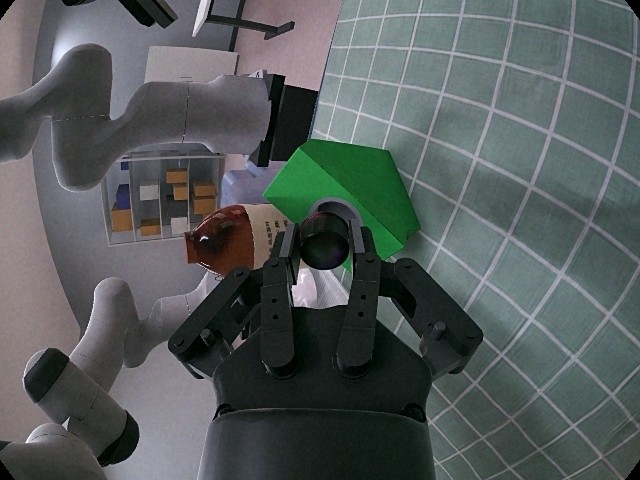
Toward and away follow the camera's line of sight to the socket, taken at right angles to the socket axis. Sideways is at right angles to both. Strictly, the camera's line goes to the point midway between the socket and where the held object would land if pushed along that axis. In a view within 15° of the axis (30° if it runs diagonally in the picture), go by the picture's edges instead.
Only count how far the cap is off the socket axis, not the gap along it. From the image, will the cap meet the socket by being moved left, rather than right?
No

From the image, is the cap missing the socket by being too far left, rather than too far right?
Yes

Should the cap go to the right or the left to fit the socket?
It should go to the right.

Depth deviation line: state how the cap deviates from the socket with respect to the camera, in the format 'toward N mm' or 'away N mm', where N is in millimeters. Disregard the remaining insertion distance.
toward 5.6 mm

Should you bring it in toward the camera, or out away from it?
Out away from it

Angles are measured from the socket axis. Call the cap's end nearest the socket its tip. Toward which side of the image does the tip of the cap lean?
Left

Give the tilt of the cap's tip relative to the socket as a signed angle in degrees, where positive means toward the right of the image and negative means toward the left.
-17°

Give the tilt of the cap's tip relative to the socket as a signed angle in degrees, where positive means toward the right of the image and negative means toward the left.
-17°
